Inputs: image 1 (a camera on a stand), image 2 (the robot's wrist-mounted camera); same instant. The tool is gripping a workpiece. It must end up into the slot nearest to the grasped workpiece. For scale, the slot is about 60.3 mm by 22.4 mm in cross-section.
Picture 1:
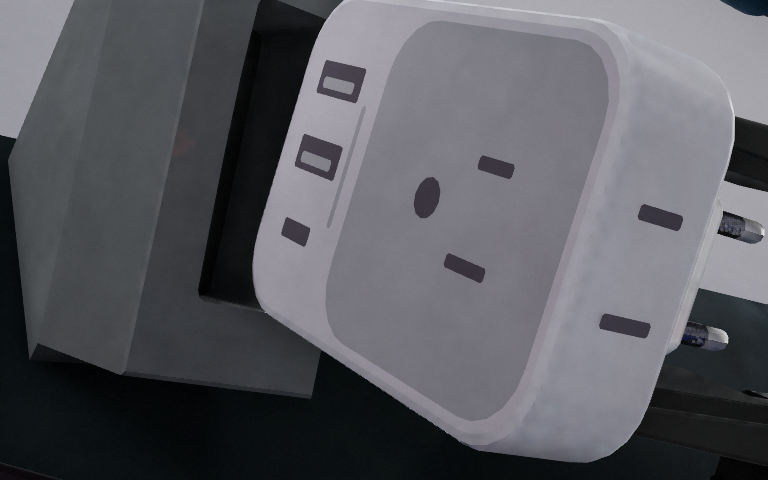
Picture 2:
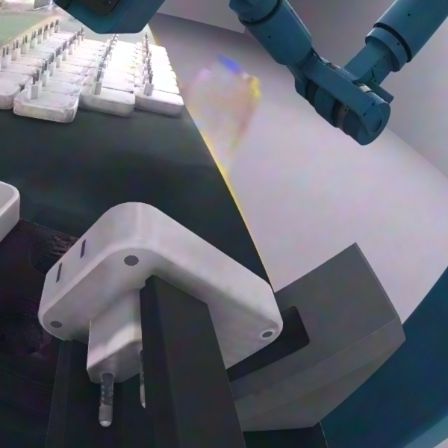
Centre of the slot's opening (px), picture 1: [273, 158]
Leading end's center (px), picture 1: [327, 156]
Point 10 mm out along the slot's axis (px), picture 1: [302, 160]
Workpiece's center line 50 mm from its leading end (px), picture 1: [482, 213]
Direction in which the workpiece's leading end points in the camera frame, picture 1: [-0.51, -0.23, 0.83]
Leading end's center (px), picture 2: [235, 343]
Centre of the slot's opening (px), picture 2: [247, 351]
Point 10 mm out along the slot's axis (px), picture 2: [237, 346]
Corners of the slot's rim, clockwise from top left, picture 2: [191, 356], [295, 303], [311, 343], [198, 394]
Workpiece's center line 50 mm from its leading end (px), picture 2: [150, 303]
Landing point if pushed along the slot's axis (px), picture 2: [250, 352]
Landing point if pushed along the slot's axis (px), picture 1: [279, 153]

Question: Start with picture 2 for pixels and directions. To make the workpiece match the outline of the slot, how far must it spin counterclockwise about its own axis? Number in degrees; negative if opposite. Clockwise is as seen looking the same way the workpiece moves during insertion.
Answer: 0

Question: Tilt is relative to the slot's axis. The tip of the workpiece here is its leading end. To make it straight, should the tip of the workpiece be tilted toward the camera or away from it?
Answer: The tip should be tilted 11° away from the camera.

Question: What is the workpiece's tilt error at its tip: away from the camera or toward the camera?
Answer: The tip is off by 11° toward the camera.

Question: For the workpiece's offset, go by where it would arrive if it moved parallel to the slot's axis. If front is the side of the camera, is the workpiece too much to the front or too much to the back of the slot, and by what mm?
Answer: Too much to the front, 1.8 mm.

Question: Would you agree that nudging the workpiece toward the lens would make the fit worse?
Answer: Yes
